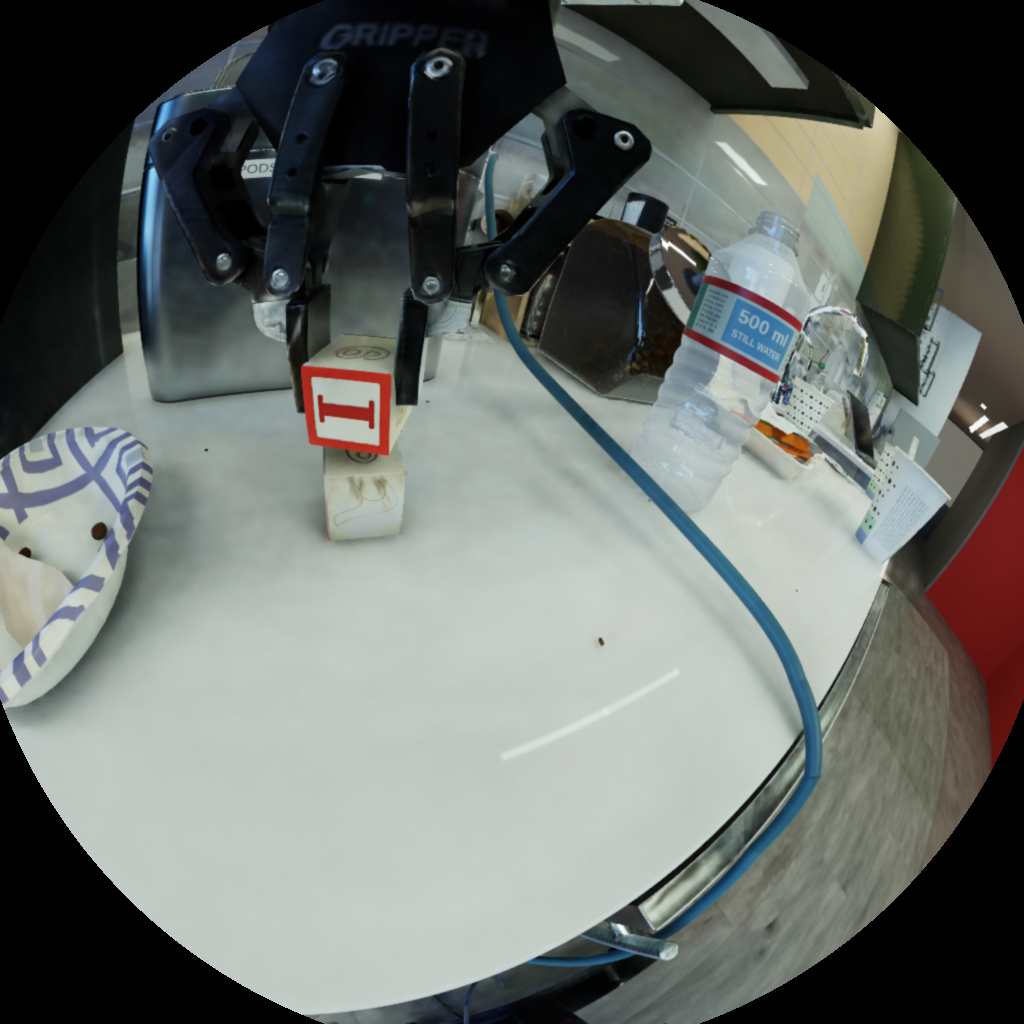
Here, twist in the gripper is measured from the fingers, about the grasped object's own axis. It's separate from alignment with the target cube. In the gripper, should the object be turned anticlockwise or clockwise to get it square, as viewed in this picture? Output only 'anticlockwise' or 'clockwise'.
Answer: anticlockwise

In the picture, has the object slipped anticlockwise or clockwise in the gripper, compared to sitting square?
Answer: clockwise

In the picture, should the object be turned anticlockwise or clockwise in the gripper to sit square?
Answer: anticlockwise

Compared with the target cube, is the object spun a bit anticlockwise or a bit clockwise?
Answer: clockwise

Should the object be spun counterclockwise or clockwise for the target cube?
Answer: Counterclockwise

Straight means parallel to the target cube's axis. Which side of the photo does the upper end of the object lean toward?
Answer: The left.

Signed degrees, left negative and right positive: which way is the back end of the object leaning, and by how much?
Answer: -4°

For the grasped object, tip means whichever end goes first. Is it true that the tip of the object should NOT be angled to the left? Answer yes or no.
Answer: no

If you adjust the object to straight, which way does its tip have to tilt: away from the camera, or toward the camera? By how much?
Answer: Toward the camera, 5 degrees
